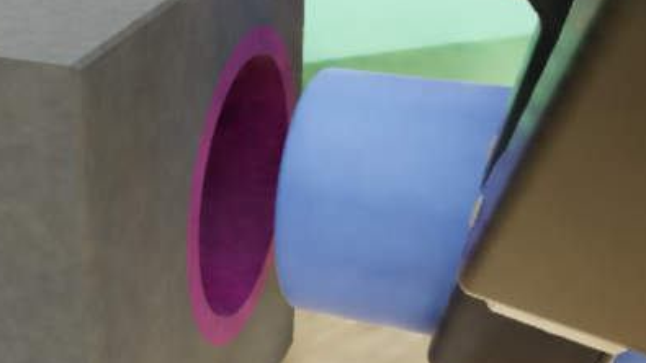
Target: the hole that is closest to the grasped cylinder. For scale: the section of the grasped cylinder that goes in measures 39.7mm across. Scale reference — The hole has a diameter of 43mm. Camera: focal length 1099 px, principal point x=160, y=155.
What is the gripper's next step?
Swing the grasped cylinder's tail end 2° away from the camera, pivoting on its leading end. Move the grasped cylinder 1.3 mm down in the image and 4.6 mm toward the camera. Then slide it straight in.
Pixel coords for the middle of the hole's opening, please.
x=247, y=186
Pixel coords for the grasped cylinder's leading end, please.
x=311, y=188
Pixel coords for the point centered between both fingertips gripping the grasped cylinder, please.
x=521, y=291
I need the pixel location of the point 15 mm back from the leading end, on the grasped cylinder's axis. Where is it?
x=404, y=200
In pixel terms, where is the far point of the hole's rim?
x=282, y=191
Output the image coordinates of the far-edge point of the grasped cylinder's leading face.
x=342, y=193
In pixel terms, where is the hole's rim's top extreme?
x=269, y=52
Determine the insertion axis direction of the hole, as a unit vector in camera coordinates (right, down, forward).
[-0.92, -0.15, 0.37]
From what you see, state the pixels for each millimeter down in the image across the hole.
6.2
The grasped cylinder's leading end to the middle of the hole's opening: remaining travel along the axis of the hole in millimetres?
9.3 mm
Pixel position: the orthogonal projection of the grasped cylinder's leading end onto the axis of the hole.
x=303, y=195
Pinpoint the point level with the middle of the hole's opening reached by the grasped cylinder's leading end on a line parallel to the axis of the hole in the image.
x=256, y=179
